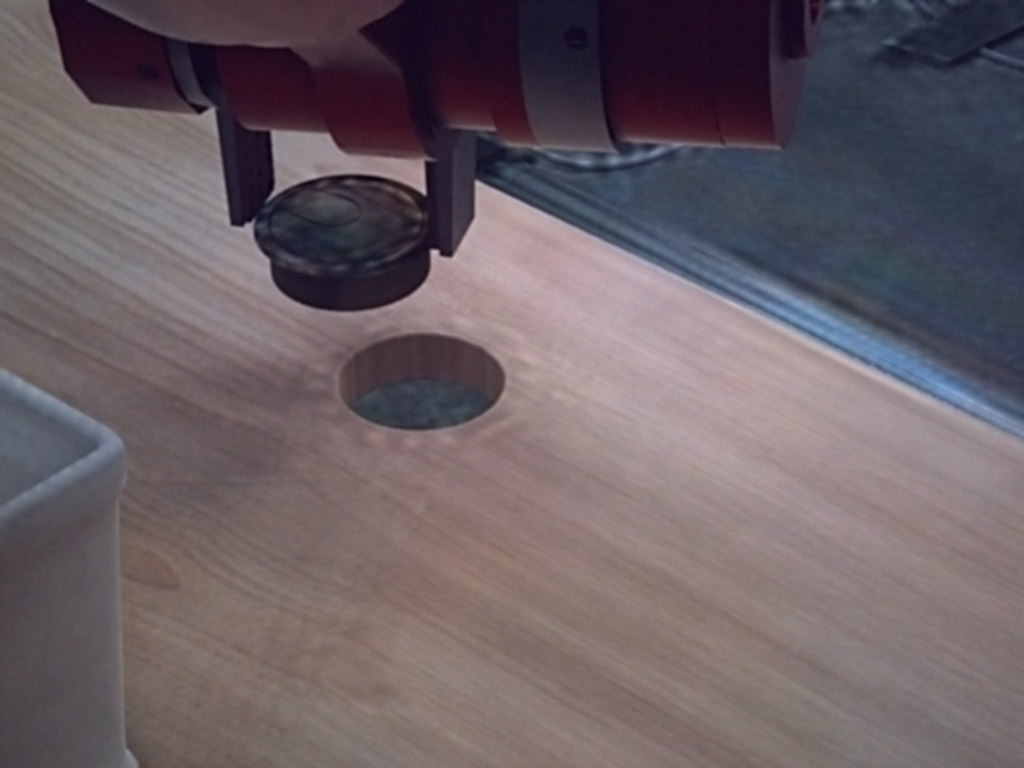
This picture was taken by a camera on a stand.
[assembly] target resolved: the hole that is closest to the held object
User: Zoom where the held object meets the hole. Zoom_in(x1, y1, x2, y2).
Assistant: zoom_in(110, 100, 660, 650)
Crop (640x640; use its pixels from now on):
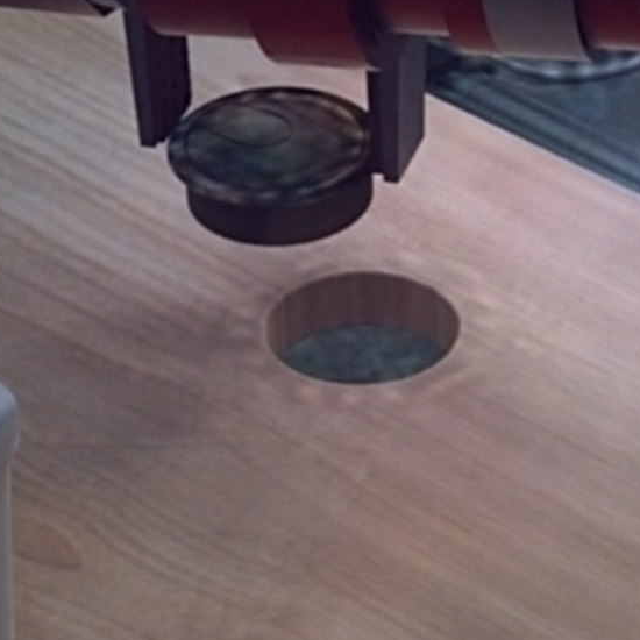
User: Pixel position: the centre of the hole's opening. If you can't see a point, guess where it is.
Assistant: (362, 326)
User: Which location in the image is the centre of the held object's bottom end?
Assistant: (280, 195)
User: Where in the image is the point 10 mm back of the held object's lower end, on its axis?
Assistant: (278, 158)
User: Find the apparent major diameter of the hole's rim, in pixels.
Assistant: 192 px
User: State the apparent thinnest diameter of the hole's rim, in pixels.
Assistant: 111 px
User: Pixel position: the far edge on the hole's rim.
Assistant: (359, 270)
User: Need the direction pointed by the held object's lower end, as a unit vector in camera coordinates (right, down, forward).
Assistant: [0.02, 0.82, 0.58]
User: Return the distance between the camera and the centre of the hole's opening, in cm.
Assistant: 96.8 cm
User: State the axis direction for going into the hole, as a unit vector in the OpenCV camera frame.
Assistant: [0.01, 0.82, 0.58]
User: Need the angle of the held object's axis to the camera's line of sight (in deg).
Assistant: 57°
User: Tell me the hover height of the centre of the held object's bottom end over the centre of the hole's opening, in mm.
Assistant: 31.7 mm
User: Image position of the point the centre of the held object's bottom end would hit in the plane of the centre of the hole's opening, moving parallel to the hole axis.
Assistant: (285, 309)
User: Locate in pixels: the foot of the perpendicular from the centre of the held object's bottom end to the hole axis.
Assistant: (358, 211)
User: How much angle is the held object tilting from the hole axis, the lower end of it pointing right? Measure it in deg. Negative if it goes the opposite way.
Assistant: 1
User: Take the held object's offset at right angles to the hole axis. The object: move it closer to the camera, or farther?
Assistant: Closer
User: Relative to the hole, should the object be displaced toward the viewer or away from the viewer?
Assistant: Toward the viewer
